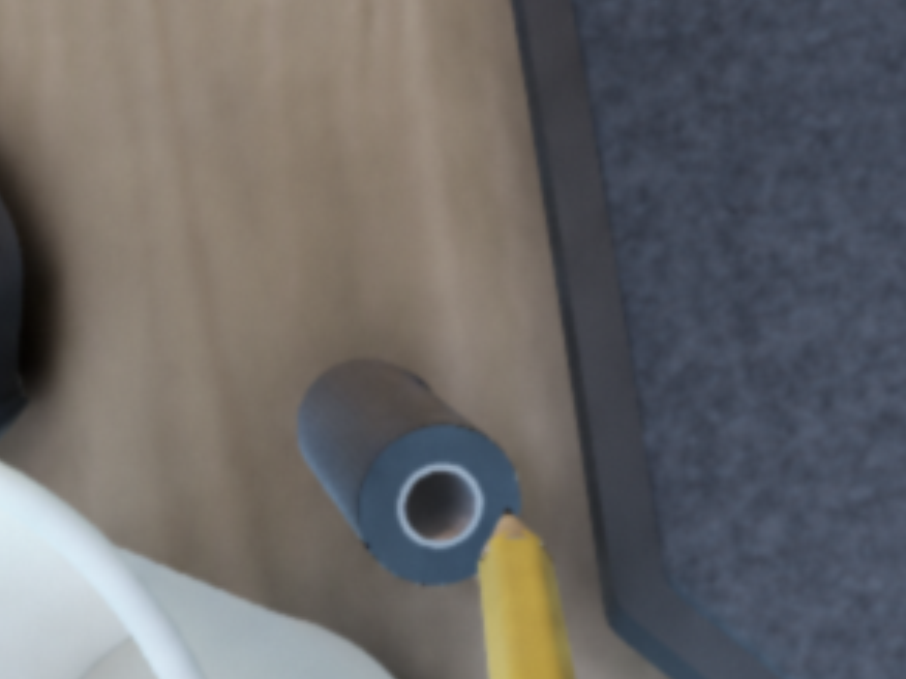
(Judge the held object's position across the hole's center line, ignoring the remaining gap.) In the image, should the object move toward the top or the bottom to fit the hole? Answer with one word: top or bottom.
bottom

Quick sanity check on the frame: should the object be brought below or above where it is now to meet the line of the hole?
Below

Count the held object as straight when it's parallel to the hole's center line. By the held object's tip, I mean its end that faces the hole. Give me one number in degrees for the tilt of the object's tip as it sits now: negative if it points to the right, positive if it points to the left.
-11°

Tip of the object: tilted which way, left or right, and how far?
11° to the right

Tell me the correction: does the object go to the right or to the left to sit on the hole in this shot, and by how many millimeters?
To the left, 5.8 millimeters

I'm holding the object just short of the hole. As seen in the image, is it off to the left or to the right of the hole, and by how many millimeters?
To the right, 5.8 mm

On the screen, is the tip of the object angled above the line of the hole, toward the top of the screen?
Yes

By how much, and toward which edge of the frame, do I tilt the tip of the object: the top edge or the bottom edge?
7° toward the bottom edge
